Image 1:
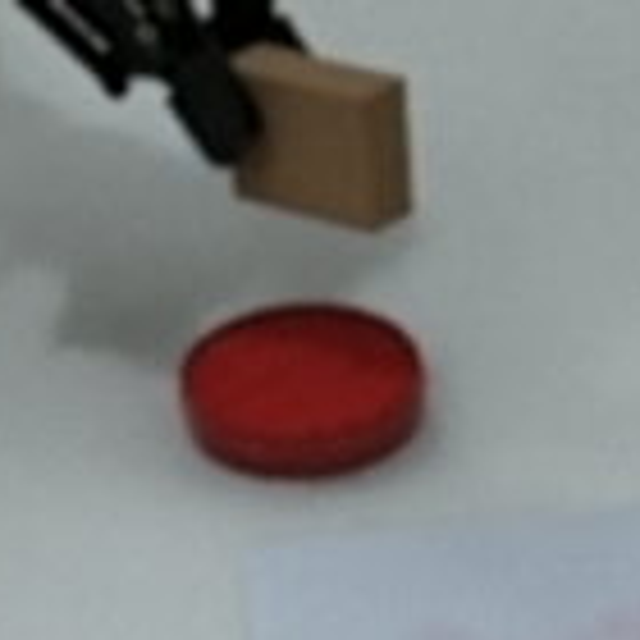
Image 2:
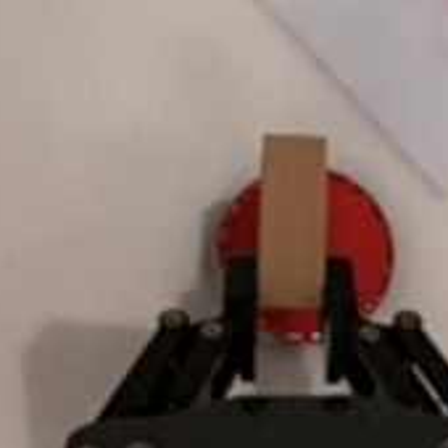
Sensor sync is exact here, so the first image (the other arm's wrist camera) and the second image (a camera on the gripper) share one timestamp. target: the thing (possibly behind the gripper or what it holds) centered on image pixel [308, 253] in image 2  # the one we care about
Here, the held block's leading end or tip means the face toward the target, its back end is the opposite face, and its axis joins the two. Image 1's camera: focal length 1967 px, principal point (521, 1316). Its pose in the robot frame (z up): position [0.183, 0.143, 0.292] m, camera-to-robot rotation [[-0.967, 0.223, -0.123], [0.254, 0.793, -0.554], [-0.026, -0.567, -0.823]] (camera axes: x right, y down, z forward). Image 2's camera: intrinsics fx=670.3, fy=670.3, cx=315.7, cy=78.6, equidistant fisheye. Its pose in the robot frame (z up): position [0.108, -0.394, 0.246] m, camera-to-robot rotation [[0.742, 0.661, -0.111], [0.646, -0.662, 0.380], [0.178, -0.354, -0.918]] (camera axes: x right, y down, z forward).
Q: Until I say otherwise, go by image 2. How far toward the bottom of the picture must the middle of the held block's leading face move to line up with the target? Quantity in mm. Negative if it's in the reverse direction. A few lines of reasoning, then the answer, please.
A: Leading end at (287, 229), target at (308, 253)
Gap along the axis ≈ 36.5 mm
Pushed straight on, it lands at (273, 244)
Its miss has a component of 8.1 px toward the top of the picture
Scale that way ≈ 2.82 px/mm
Offset = 8.1 / 2.82 = 2.9 mm
Final answer: 2.9
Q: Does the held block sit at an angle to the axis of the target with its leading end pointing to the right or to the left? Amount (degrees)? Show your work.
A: Leading end at (287, 229)
20 mm back along its center line: (291, 223)
If it were straight, that would be at (297, 219)
The difference has a component of 6.8 px to the left
At about 3.71 px/mm, that's 6.8 / 3.71 = 1.8 mm
Its back end leans asin(1.8 / 20) = 5° that way, so its leading end points to the right
Final answer: right, 5°
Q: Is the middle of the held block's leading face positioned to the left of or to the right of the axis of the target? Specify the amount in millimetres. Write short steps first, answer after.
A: Leading end at (287, 229), target at (308, 253)
Gap along the axis ≈ 36.5 mm
Pushed straight on, it lands at (273, 244)
Its miss has a component of 35.2 px to the left
Scale that way ≈ 2.84 px/mm
Offset = 35.2 / 2.84 = 12.4 mm
Final answer: left, 12.4 mm
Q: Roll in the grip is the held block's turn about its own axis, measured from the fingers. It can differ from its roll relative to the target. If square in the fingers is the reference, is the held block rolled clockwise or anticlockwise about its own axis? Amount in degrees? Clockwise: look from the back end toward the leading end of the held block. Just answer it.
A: clockwise, 1°
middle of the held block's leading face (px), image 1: (323, 205)
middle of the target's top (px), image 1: (300, 368)
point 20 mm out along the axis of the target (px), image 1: (291, 291)
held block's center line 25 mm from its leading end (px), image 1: (312, 91)
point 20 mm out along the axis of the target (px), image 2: (318, 246)
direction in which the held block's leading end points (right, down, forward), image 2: [-0.09, 0.30, 0.95]
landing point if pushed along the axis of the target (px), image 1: (338, 349)
